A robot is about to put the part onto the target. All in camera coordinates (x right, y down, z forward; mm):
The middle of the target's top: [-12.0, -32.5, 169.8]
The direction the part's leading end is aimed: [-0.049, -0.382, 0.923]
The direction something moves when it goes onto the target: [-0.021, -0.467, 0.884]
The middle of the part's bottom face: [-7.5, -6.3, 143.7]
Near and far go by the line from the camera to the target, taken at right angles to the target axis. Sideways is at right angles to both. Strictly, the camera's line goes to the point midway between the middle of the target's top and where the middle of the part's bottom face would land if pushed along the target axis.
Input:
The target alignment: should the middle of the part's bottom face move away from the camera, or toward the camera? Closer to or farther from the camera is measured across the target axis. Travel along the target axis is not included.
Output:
Toward

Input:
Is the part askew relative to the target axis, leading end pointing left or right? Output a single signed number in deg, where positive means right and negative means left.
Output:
-1.0

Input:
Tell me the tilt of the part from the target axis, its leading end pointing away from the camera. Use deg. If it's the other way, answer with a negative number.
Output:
5.5

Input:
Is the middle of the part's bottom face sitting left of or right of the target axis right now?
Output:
Right
